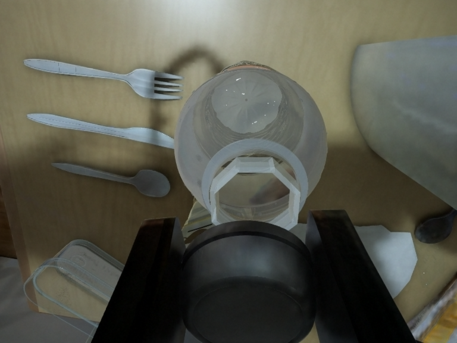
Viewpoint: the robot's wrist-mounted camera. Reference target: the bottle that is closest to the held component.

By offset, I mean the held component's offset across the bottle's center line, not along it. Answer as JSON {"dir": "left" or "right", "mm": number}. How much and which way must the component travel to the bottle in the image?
{"dir": "right", "mm": 2.4}

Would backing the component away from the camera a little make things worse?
Yes

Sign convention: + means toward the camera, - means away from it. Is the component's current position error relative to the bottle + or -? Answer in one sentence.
The error is -.

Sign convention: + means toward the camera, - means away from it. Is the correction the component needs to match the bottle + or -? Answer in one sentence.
The correction is +.

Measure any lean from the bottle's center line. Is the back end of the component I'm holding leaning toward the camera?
No.
